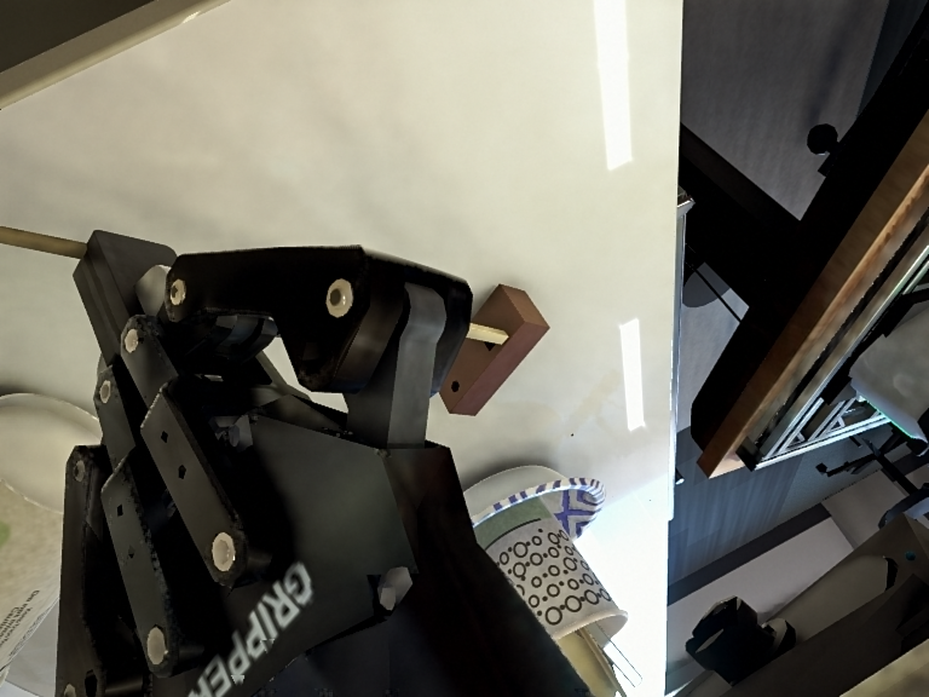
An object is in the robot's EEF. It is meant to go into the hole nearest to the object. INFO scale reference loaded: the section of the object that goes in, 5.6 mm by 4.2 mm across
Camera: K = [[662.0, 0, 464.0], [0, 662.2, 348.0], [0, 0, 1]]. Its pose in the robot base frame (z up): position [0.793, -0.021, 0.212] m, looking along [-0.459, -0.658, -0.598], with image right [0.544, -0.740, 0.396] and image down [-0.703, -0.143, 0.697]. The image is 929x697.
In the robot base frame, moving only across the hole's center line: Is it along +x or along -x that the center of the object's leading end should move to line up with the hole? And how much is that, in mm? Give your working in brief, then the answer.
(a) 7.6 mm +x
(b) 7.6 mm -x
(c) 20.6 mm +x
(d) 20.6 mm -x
Move down in the image ≈ 3.0 mm, along [-0.81, 0.00, 0.58]
Move farther from the camera ≈ 9.0 mm, along [-0.58, 0.00, -0.81]
x: 3.0 × -0.81 + 9.0 × -0.58 = -7.6 mm
Answer: b
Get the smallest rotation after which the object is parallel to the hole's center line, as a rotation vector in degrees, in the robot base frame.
[-10, 0, 6]
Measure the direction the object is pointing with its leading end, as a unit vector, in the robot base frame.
[-0.11, -0.98, -0.17]
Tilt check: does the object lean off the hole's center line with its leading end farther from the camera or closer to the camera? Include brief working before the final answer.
Leading end at [502, 337]
50 mm back along its center line: [437, 324]
If it were straight, that would be at [421, 319]
The difference has a component of 14.6 px closer to the camera
At about 1.44 px/mm, that's 14.6 / 1.44 = 10.1 mm
Its rear end leans asin(10.1 / 50) = 12° that way, so its leading end points farther from the camera
Answer: Farther
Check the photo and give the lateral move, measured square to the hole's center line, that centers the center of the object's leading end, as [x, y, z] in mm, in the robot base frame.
[-7.8, 0.0, -5.6]
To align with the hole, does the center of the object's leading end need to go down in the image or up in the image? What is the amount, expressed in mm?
3.0 mm down
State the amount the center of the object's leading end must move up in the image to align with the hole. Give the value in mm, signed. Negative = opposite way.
-3.0
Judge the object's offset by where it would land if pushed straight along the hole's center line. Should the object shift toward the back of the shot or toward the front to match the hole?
Toward the back
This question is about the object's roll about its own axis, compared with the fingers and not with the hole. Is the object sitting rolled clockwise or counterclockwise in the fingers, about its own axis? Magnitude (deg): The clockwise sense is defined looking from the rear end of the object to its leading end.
Can't tell exactly from this view: probably between 18 degrees clockwise and 19 degrees counterclockwise. A closer look or another angle would help.
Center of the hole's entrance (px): [491, 341]
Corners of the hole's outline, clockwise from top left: [493, 330], [498, 340], [489, 352], [483, 342]
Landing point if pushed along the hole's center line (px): [505, 338]
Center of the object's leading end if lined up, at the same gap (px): [488, 340]
